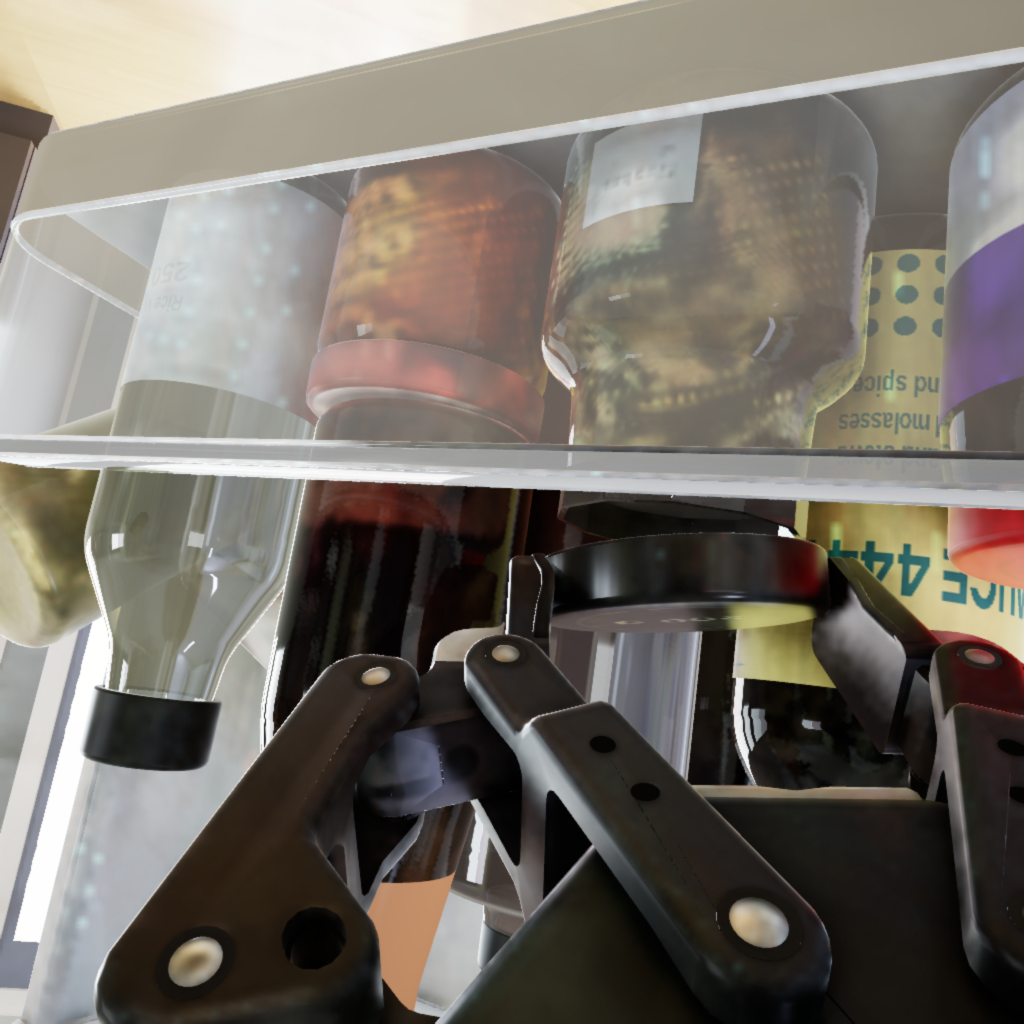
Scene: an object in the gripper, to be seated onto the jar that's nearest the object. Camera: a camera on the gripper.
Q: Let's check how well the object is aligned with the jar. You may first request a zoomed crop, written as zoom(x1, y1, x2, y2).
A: zoom(400, 250, 940, 790)
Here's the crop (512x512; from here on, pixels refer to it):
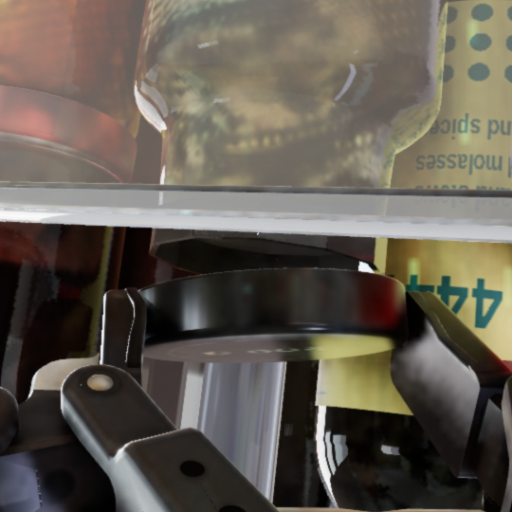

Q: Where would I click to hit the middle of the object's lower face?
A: (261, 296)

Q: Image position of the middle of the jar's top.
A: (261, 266)

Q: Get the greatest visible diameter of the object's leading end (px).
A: 276 px

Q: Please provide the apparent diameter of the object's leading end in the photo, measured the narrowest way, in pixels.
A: 48 px

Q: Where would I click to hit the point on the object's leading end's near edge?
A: (264, 267)

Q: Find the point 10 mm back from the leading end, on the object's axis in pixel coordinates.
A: (264, 341)

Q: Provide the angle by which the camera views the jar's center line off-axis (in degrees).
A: 79°

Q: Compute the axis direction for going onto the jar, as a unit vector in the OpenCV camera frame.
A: [0.16, -0.97, 0.19]

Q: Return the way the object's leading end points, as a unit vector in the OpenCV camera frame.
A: [-0.01, -0.97, 0.24]

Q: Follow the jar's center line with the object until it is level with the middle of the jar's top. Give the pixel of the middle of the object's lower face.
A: (265, 263)

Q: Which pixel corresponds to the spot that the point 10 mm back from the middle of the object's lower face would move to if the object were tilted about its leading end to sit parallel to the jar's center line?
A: (256, 341)

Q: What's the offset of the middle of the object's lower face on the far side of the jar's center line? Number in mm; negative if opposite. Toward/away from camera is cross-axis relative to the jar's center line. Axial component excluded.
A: -4.3

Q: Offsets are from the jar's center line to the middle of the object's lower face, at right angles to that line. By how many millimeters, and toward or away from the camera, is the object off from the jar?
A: 4.3 mm toward the camera.

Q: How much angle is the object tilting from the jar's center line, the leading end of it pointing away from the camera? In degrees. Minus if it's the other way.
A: 1

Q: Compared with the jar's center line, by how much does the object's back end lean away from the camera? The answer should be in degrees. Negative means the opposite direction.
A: -1

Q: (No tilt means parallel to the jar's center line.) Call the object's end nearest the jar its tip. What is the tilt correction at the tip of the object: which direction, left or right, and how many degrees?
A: Right, 10°

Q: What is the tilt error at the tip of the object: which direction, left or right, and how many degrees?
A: Left, 10°
